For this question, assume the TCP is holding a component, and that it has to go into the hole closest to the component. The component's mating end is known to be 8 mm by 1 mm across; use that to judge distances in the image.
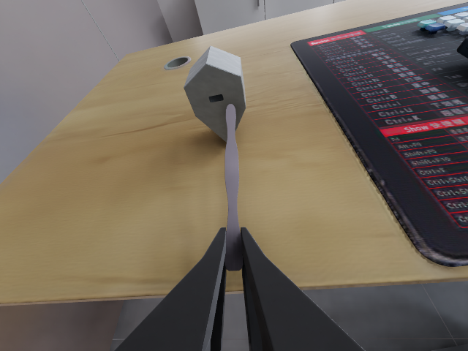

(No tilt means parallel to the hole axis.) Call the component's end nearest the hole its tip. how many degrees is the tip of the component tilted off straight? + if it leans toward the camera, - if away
+11°

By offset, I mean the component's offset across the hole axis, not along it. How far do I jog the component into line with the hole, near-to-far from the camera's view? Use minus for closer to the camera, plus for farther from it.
+7 mm

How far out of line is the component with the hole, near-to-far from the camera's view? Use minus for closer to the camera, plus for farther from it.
-7 mm

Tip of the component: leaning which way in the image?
Left

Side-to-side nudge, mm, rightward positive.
-13 mm

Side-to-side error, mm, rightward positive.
13 mm

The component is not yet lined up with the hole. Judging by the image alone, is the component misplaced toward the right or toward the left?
Toward the right
